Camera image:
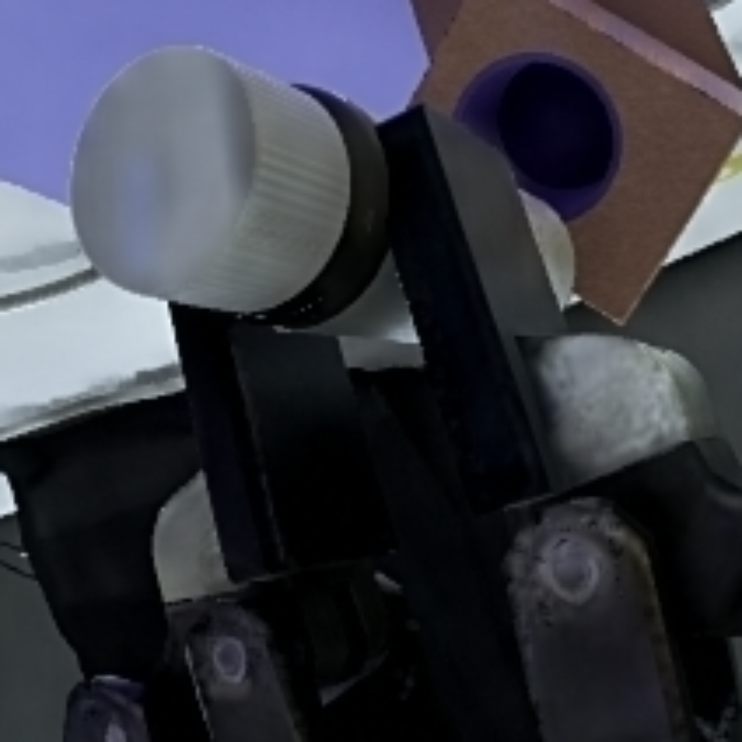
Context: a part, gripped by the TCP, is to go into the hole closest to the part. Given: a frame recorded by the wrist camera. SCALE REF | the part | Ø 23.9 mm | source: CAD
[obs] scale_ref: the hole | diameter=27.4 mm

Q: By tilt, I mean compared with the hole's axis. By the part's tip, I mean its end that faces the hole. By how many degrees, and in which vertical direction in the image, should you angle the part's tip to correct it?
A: 21° up

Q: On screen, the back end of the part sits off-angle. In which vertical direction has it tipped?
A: Up

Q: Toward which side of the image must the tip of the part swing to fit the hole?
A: Left

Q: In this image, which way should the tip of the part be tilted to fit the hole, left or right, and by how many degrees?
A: Left, 8 degrees

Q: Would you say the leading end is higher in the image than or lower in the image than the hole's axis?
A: Lower

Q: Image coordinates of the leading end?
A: [505, 270]

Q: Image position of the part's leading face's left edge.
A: [436, 265]

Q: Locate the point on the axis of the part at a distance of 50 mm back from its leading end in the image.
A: [331, 219]

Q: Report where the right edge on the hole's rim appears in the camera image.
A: [613, 144]

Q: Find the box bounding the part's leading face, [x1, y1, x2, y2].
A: [435, 195, 578, 347]

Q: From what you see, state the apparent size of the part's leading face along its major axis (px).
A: 154 px

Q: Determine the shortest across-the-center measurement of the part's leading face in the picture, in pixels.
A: 141 px

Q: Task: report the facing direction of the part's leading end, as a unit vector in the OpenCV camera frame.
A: [0.44, 0.20, 0.88]

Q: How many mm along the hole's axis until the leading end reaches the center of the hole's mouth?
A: Hard to tell from nearly end-on: roughly 17 to 34 mm. A side view would help.

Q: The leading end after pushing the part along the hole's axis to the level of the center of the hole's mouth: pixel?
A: [539, 233]

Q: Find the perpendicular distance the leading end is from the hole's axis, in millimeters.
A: 16.4 mm
